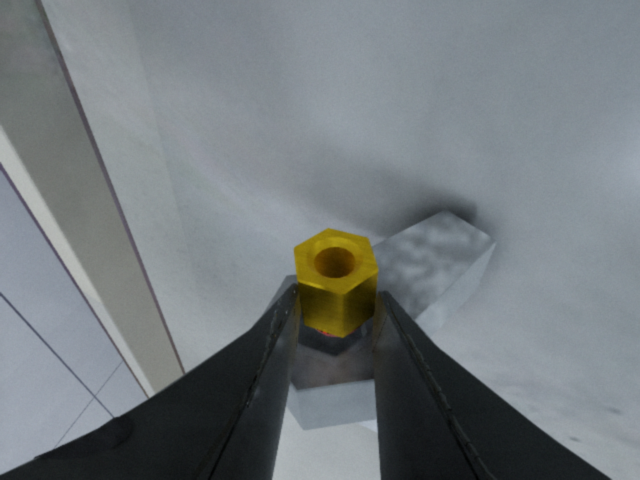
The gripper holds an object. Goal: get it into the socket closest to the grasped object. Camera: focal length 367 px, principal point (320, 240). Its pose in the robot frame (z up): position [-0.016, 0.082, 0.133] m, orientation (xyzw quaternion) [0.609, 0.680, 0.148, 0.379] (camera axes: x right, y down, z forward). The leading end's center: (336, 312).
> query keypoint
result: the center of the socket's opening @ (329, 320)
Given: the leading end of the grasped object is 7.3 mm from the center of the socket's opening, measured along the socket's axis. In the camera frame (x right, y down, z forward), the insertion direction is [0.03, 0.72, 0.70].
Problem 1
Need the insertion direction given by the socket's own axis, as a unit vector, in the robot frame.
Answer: [1.00, 0.00, 0.00]

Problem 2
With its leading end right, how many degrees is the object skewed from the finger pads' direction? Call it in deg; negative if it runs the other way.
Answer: 5

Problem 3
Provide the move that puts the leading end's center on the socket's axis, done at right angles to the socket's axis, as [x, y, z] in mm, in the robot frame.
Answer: [0.0, -2.9, -1.0]

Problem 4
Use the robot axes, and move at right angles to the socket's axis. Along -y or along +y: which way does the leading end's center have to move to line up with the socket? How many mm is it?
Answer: 2.9 mm -y

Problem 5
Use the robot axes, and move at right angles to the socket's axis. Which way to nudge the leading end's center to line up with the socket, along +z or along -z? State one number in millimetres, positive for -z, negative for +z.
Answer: 1.0

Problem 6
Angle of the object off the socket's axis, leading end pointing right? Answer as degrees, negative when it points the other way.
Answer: 1

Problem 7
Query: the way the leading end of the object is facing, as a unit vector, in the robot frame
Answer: [1.00, 0.01, -0.02]

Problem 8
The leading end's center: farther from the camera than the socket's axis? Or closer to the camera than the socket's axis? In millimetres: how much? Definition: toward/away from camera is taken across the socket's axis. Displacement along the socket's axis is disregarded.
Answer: 1.9 mm closer
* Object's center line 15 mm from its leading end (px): (335, 284)
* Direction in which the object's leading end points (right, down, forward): [0.05, 0.71, 0.71]
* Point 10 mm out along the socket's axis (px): (328, 303)
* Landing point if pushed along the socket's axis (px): (336, 325)
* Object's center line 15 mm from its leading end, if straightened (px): (336, 283)
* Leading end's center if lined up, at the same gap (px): (328, 308)
